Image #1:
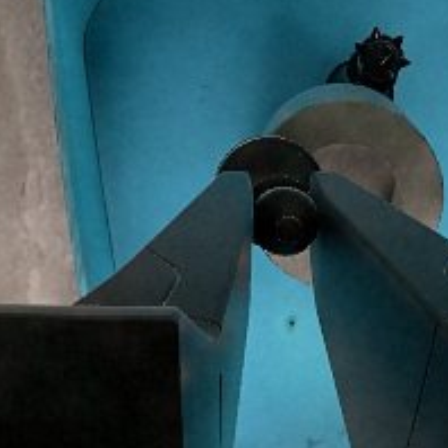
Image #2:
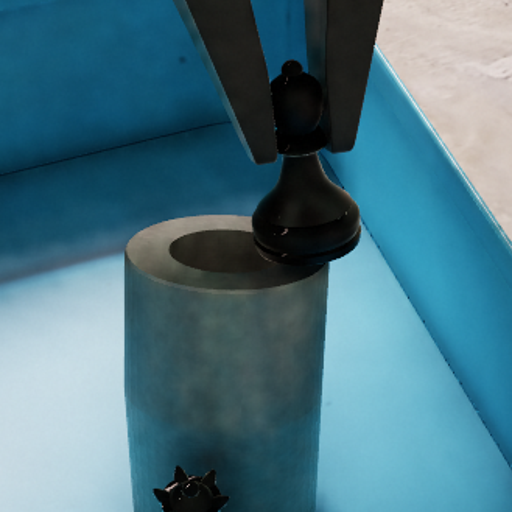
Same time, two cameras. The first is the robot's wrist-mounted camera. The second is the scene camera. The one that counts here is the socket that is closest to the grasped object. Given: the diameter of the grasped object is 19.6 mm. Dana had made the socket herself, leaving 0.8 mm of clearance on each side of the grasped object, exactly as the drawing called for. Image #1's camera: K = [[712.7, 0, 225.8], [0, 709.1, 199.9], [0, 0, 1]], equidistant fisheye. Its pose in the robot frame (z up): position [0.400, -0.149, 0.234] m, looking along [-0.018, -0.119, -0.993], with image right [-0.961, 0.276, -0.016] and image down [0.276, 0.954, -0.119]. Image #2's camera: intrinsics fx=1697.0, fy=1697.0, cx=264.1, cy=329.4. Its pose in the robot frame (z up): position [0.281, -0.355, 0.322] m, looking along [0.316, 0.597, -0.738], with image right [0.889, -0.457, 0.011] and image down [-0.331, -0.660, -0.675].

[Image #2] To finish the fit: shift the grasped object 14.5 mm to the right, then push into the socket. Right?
Not yet. That move goes the wrong way. Swing the grasped object's tail end 7.5° to the right and 6.1° further from the camera, pivoting on its leading end. Shift the grasped object 14.5 mm to the left. Then push it straight in.
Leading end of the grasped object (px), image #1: [267, 187]
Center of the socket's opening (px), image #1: [345, 199]
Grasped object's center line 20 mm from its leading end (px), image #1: [279, 210]
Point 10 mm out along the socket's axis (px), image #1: [347, 214]
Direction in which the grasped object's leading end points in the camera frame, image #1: [-0.03, -0.19, 0.98]
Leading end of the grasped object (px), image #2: [307, 241]
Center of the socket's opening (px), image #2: [227, 250]
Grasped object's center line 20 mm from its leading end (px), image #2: [298, 140]
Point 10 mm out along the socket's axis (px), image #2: [229, 198]
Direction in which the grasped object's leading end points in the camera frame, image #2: [0.10, 0.86, 0.50]
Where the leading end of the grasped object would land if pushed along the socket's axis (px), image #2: [307, 253]
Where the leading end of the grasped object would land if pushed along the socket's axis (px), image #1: [268, 184]
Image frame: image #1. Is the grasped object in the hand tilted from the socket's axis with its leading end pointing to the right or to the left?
Left
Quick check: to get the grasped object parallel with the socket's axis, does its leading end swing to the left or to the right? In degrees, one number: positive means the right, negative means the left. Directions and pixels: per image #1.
+8.6
